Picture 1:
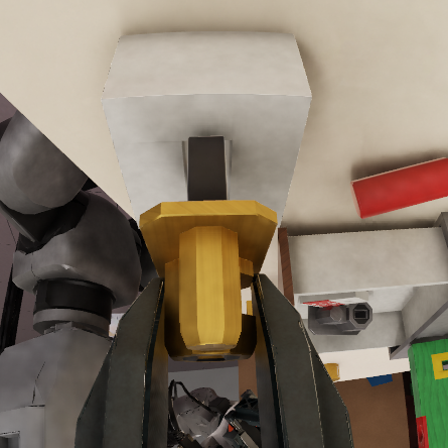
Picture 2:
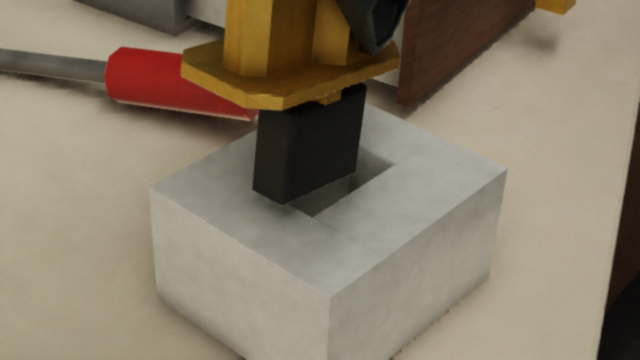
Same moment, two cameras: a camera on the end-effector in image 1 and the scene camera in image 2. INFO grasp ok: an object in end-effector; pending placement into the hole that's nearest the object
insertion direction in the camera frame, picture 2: [-0.04, 0.82, 0.57]
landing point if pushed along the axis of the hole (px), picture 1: (206, 152)
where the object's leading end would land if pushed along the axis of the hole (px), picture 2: (304, 195)
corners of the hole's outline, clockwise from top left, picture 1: (182, 142), (230, 141), (228, 201), (188, 201)

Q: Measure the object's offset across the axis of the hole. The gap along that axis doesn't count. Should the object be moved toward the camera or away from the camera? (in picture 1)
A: away from the camera

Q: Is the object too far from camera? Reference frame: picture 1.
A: No
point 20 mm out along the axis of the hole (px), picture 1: (207, 226)
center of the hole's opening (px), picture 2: (332, 176)
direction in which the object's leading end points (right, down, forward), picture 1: [-0.03, -0.95, 0.32]
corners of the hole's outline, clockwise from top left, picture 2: (267, 190), (350, 141), (394, 163), (312, 216)

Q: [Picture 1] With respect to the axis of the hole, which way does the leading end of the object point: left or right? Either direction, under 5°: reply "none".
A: none
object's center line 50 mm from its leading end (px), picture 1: (210, 330)

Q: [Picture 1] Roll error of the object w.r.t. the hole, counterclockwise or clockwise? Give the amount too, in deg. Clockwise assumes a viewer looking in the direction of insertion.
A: clockwise, 0.7°
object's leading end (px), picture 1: (206, 161)
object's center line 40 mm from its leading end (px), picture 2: (323, 16)
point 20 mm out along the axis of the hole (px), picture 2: (336, 103)
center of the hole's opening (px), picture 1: (207, 174)
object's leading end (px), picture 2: (304, 182)

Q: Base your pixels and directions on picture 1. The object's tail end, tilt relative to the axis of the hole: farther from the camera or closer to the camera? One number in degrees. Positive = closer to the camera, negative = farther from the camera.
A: -7.0

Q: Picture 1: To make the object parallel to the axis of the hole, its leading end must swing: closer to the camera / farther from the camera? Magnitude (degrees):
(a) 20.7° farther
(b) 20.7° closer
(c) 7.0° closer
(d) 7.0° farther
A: d
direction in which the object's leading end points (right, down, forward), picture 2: [-0.10, 0.87, 0.48]

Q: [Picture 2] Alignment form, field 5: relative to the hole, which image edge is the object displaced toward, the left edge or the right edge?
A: Left edge

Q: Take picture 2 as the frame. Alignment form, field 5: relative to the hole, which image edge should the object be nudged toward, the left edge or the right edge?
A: Right edge
